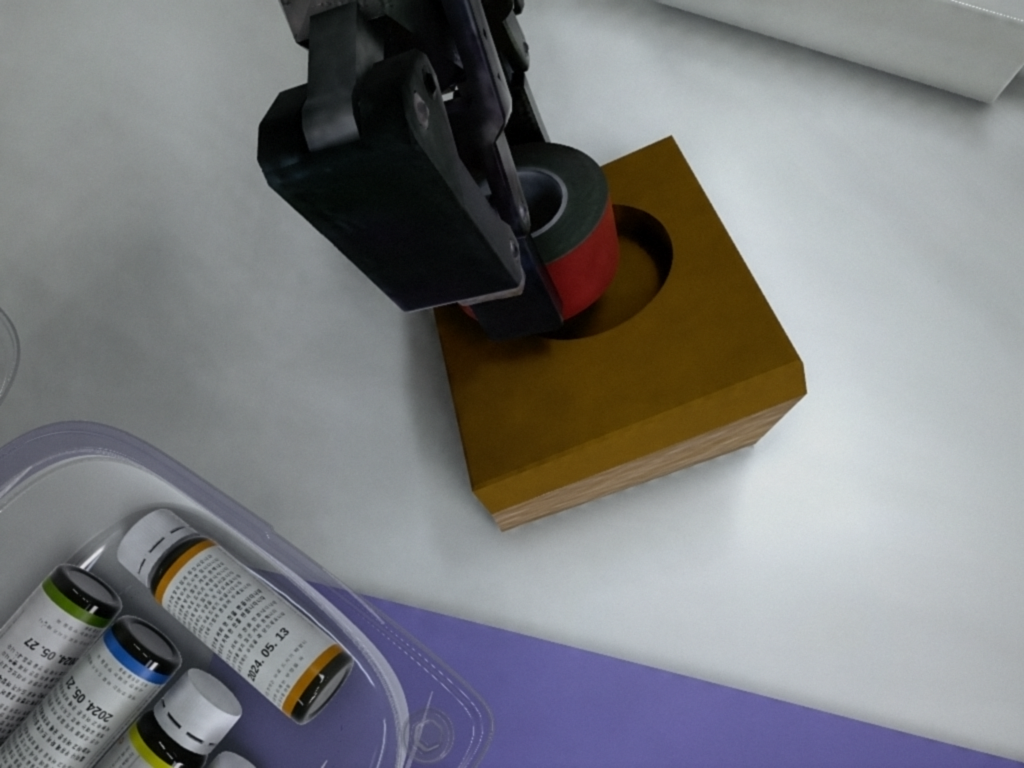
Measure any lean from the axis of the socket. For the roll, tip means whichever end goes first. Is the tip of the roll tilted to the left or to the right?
The tip is tilted to the left.
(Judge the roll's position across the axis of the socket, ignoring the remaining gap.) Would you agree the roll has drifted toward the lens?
No
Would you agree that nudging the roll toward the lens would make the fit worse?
No
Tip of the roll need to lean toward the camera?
Yes
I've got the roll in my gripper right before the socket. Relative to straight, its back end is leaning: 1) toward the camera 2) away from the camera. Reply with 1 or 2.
1
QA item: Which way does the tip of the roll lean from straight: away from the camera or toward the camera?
The tip leans 2.4° away from the camera.
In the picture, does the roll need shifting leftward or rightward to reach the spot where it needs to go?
It needs shifting rightward.
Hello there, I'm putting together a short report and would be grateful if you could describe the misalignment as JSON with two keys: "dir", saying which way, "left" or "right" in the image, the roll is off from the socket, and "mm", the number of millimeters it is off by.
{"dir": "left", "mm": 13.3}
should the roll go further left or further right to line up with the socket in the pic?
further right
